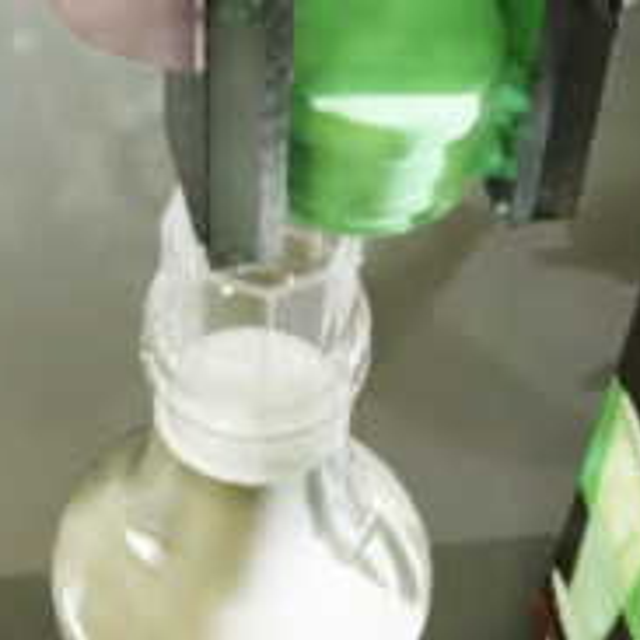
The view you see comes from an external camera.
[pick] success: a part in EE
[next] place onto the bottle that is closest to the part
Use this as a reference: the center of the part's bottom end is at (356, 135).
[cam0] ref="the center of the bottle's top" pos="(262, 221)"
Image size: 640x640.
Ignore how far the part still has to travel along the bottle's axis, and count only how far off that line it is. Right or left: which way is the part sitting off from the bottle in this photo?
right
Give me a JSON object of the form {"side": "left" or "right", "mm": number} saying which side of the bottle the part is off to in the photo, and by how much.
{"side": "right", "mm": 8.5}
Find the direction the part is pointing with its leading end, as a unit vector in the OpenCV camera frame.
[-0.08, 0.44, 0.90]
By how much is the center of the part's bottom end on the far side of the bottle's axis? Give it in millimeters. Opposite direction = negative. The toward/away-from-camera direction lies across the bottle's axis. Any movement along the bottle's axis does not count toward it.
8.2
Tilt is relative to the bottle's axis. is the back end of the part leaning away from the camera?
no
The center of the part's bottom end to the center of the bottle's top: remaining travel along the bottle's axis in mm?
4.7 mm
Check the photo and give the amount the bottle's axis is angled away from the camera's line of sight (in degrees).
42
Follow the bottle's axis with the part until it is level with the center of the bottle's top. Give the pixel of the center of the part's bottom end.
(352, 169)
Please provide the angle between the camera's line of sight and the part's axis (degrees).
39
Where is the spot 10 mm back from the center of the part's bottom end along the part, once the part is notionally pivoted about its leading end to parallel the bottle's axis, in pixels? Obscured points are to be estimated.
(365, 59)
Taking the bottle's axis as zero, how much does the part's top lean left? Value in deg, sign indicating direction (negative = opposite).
-2
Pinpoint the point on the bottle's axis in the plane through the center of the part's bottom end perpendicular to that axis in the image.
(264, 187)
